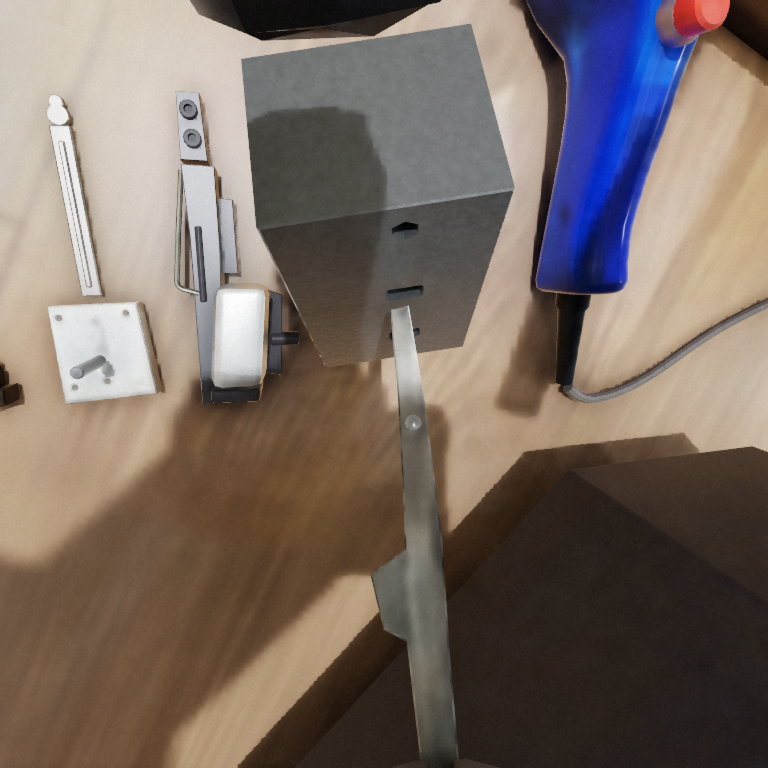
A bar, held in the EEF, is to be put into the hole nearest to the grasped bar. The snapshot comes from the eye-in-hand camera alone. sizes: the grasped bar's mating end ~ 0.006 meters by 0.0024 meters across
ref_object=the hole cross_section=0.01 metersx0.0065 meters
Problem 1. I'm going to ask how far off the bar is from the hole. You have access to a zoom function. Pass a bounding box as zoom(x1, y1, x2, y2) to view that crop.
zoom(340, 260, 500, 420)
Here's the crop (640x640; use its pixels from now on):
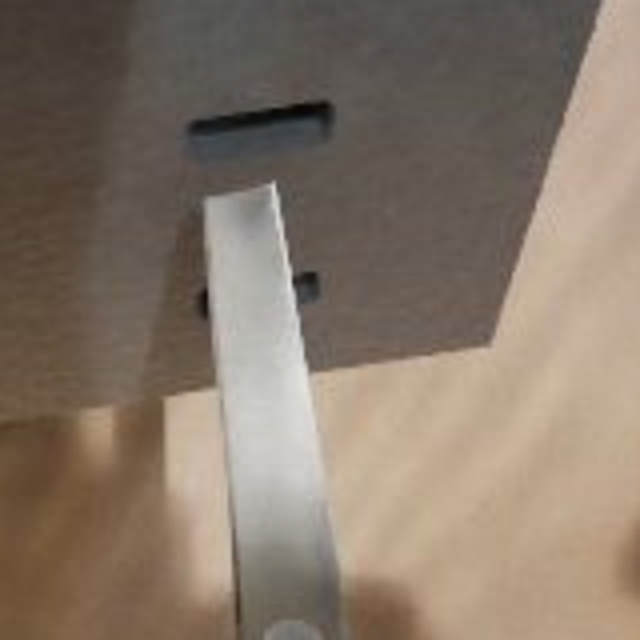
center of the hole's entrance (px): (259, 133)
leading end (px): (239, 192)
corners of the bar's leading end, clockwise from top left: (200, 186), (275, 178), (276, 198), (203, 206)
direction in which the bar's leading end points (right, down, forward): [-0.07, -0.91, 0.40]
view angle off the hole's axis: 64 degrees
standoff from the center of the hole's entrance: 3.9 mm
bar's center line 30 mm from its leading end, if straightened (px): (316, 632)
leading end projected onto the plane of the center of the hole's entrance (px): (230, 140)

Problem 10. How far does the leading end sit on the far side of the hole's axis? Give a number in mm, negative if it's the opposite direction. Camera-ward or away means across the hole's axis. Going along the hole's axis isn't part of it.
0.2

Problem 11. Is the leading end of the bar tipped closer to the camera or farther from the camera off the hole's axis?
farther

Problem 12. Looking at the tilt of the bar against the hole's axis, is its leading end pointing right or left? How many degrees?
right, 4 degrees

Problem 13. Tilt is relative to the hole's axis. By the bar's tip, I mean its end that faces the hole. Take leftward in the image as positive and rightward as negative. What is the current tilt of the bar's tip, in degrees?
-4°

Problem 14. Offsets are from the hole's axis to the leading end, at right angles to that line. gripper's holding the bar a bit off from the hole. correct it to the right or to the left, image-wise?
to the right

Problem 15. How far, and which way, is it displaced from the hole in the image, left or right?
2.0 mm left
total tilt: 8 degrees
